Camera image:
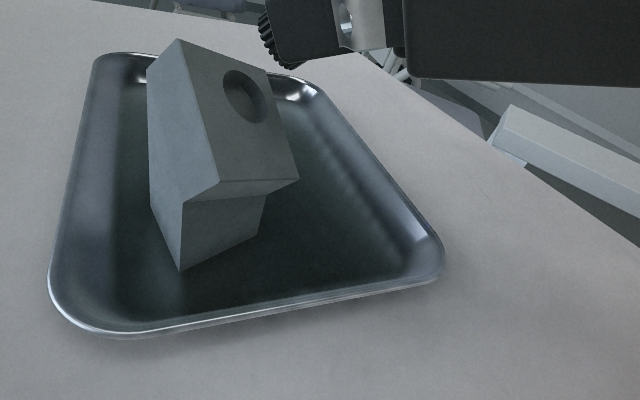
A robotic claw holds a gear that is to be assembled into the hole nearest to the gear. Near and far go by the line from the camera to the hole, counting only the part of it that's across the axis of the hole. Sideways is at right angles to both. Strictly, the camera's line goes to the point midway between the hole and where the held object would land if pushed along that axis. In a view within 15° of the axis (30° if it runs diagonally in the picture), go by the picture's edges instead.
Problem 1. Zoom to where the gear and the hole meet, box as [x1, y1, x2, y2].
[160, 0, 330, 170]
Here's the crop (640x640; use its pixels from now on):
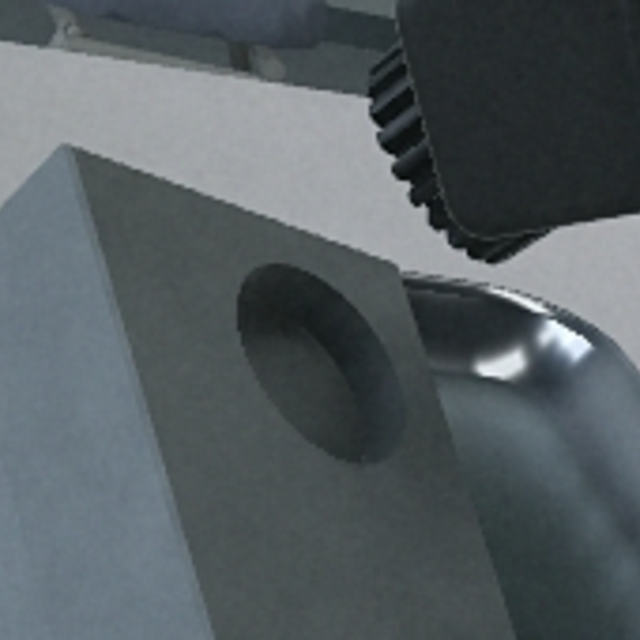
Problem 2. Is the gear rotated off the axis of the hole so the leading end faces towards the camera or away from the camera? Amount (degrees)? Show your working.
If it were straight, the gear would be seen about 64° from end-on
It's seen about 65° from end-on
Its tail end leans 65 - 64 = 1° away from the camera, so its leading end points towards the camera
=> 1 degree towards
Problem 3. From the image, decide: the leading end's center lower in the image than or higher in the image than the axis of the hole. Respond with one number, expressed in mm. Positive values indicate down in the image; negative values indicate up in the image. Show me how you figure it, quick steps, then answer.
Leading end at [441, 165], hole at [326, 364]
Gap along the axis ≈ 22.0 mm
Pushed straight in, it lands at [299, 278]
Its miss has a component of 85.2 px up in the image
Scale that way ≈ 9.86 px/mm
Offset = 85.2 / 9.86 = 8.6 mm
=> -8.6
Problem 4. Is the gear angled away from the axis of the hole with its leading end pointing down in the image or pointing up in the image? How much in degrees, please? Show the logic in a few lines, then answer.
Leading end at [441, 165]
10 mm back along its center line: [518, 109]
If it were straight, that would be at [516, 107]
The difference has a component of 3.3 px down in the image
At about 11.39 px/mm, that's 3.3 / 11.39 = 0.3 mm
Its tail end leans asin(0.3 / 10) = 2° that way, so its leading end points up in the image
=> 2 degrees up
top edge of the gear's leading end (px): [376, 61]
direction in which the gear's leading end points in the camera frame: [-0.81, 0.31, 0.50]
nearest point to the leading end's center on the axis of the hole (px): [473, 259]
